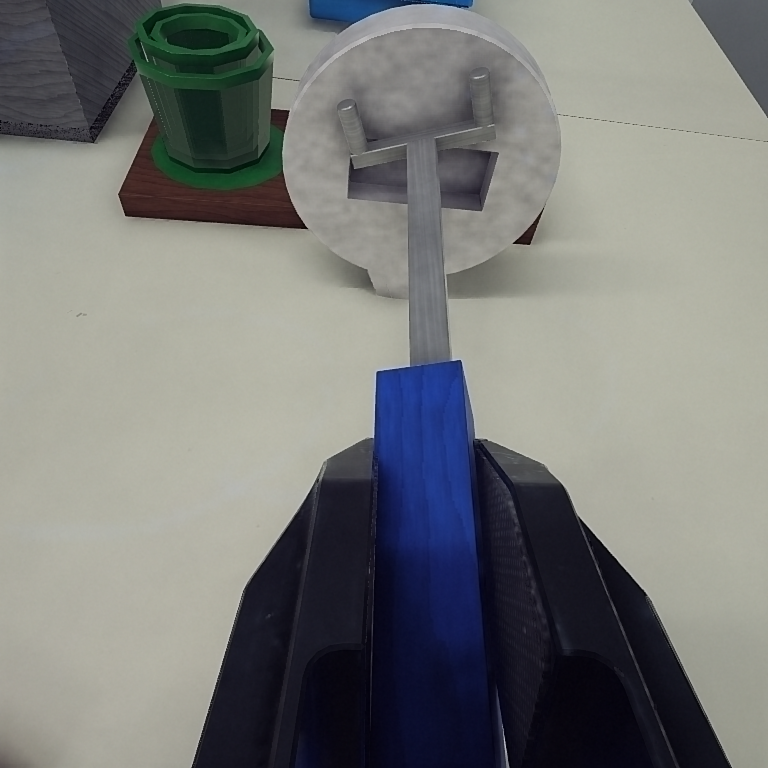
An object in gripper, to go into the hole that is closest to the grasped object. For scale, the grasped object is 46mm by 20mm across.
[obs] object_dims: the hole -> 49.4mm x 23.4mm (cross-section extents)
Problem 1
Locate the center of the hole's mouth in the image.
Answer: [420, 176]

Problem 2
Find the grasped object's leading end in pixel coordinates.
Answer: [417, 115]

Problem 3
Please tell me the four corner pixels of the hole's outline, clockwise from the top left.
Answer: [350, 136], [499, 152], [482, 211], [347, 198]

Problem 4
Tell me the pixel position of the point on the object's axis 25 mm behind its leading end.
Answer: [418, 160]

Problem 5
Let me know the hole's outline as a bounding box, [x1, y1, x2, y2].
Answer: [347, 136, 499, 211]

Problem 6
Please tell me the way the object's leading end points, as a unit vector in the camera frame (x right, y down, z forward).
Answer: [0.02, -0.80, 0.60]

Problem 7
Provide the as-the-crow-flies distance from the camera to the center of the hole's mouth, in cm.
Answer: 20.6 cm

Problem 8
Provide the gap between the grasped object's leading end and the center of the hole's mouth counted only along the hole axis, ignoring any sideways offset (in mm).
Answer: 1.8

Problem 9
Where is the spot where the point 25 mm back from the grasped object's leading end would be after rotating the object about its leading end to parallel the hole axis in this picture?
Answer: [419, 160]

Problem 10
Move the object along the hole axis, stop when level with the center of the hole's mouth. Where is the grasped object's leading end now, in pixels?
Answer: [417, 112]

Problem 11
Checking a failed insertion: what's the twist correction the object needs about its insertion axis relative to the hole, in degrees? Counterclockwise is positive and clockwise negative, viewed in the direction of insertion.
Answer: -20°

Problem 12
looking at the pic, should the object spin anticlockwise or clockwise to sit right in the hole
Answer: clockwise

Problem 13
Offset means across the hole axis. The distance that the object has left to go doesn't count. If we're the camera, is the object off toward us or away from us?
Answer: toward us

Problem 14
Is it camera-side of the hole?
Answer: Yes.

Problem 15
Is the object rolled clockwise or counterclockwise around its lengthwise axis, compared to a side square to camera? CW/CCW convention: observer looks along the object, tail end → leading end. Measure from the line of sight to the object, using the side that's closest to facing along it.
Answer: Counterclockwise

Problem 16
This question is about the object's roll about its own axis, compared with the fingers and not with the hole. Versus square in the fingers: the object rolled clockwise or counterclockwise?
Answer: Counterclockwise

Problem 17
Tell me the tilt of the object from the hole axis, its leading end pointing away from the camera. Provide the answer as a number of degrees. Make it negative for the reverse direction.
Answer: 0
